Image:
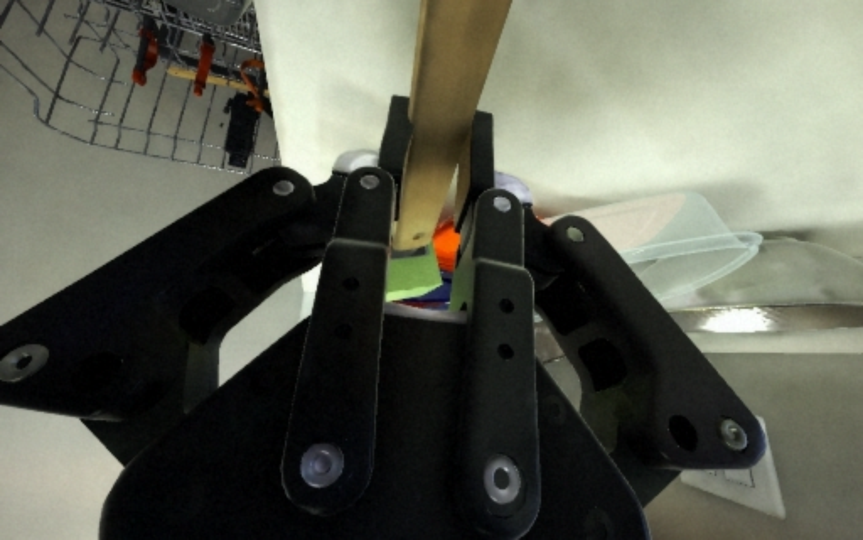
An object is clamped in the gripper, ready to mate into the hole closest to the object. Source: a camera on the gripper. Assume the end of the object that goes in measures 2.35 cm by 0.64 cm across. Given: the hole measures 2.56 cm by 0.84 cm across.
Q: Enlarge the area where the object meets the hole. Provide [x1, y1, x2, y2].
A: [330, 140, 500, 310]
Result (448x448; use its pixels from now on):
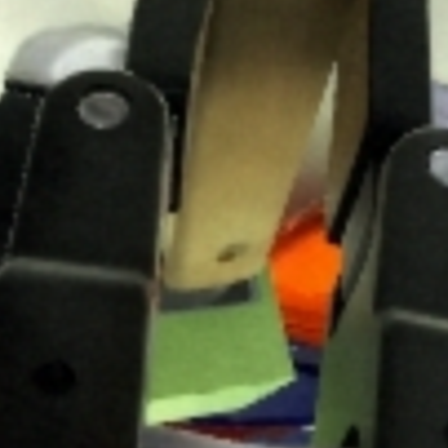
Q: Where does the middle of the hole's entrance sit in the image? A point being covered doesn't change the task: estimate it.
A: [200, 290]
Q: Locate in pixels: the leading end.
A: [211, 274]
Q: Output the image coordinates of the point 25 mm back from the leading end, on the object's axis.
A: [222, 226]
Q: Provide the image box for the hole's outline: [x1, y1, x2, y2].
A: [147, 269, 252, 313]
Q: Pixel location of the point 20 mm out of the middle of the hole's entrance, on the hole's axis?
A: [224, 263]
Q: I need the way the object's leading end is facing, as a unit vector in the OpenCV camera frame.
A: [-0.16, 0.32, 0.93]
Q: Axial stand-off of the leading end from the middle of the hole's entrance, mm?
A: Unclear at this size: roughly 0 to 18 mm. A closer look would help.
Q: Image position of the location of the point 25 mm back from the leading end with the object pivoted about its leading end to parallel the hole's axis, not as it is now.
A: [245, 235]
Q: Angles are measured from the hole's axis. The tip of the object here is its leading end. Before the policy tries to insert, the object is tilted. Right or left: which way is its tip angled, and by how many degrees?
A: Right, 11 degrees
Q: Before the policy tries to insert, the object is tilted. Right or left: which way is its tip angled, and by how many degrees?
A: Right, 11 degrees
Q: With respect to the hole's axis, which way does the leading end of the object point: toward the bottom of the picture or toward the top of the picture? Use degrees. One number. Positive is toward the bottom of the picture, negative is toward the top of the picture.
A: 4
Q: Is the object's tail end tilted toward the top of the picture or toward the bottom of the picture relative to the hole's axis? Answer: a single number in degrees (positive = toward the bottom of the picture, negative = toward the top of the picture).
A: -4
